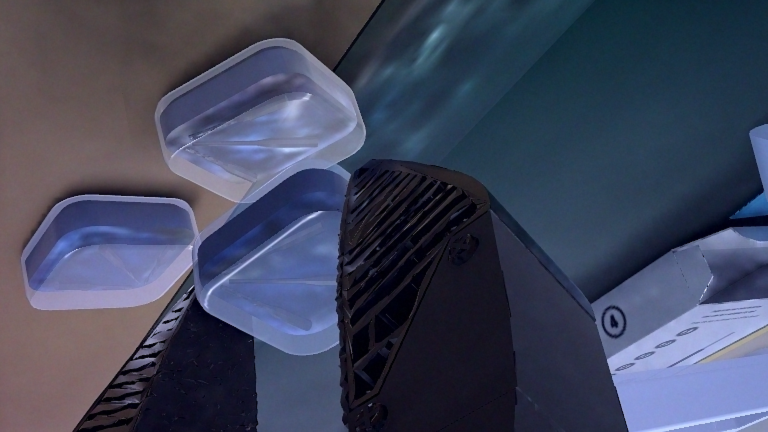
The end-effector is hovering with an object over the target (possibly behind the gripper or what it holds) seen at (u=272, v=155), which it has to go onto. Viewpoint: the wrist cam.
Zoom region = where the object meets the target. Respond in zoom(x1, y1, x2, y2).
zoom(100, 0, 440, 340)
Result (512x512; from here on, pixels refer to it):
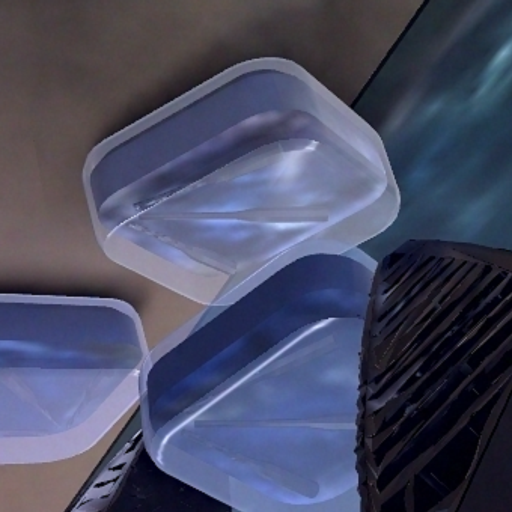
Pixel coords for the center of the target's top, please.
(259,234)
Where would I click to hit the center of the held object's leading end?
(308,354)
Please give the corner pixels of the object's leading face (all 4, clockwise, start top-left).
(114,368), (321,213), (489,341), (297,470)
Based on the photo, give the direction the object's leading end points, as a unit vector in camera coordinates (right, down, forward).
[-0.20, -0.72, 0.66]
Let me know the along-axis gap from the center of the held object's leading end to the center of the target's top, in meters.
0.0209
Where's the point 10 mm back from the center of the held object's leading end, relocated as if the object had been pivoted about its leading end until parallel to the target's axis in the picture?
(329,422)
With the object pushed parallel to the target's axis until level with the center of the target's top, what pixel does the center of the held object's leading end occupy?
(267,221)
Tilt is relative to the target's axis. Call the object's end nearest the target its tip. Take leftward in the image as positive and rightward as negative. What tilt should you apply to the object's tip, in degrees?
4°
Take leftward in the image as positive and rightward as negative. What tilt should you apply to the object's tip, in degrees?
4°
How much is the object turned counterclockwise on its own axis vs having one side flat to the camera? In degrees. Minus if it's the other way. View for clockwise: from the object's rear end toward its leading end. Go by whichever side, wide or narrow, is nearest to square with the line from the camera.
34
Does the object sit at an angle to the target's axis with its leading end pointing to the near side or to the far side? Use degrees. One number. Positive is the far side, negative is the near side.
18
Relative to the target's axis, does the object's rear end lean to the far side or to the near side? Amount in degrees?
18° to the near side
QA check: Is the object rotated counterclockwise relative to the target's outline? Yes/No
Yes
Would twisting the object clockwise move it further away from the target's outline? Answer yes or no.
No
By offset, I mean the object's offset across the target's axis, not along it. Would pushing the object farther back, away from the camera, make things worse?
No
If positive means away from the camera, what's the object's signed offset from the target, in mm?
-3.0 mm
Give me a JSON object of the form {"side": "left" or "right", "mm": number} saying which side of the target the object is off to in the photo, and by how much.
{"side": "right", "mm": 1.6}
